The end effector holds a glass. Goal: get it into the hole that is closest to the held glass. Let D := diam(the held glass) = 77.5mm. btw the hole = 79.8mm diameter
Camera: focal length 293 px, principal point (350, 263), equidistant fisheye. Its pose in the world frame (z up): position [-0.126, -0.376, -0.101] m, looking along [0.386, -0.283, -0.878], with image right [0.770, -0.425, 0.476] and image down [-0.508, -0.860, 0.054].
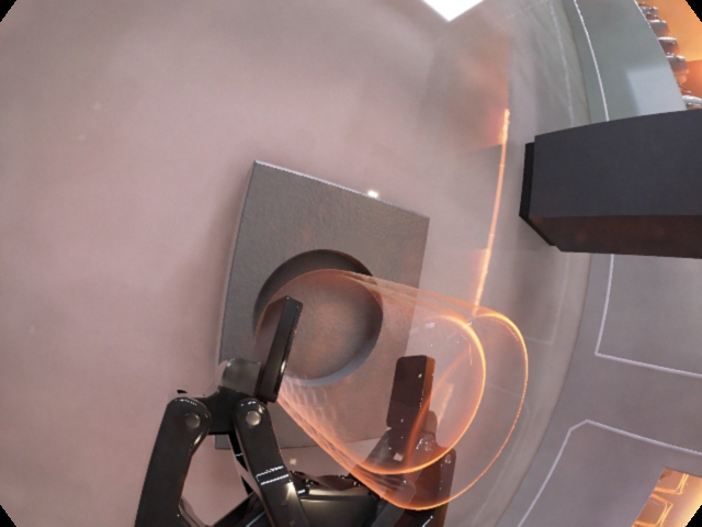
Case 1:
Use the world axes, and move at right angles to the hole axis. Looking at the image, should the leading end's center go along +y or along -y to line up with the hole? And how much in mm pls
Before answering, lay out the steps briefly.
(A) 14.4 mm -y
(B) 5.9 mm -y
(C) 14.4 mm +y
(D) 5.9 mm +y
Move right ≈ 3.4 mm, along [0.88, -0.48, 0.00]
Move down in the image ≈ -8.6 mm, along [-0.48, -0.88, 0.00]
y: 3.4 × -0.48 + -8.6 × -0.88 = 5.9 mm
=> D
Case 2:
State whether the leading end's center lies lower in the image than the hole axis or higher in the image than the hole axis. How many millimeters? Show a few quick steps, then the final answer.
Leading end at (327, 343), hole at (323, 321)
Gap along the axis ≈ 13.2 mm
Pushed straight in, it lands at (318, 336)
Its miss has a component of 14.8 px down in the image
Scale that way ≈ 1.71 px/mm
Offset = 14.8 / 1.71 = 8.7 mm
=> 8.7 mm lower
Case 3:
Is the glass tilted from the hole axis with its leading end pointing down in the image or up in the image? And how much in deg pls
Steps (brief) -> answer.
Leading end at (327, 343)
50 mm back along its center line: (383, 376)
If it were straight, that would be at (382, 381)
The difference has a component of 4.9 px up in the image
At about 2.34 px/mm, that's 4.9 / 2.34 = 2.1 mm
Its tail end leans asin(2.1 / 50) = 2° that way, so its leading end points down in the image
=> 2° down
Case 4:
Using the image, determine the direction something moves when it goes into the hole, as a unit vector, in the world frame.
[0.00, 0.00, -1.00]
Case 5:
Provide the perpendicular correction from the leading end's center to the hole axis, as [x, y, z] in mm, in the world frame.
[7.2, 5.9, 0.0]
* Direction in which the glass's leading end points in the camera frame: [-0.49, -0.01, 0.87]
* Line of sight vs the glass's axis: 29°
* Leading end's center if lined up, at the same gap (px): (333, 327)
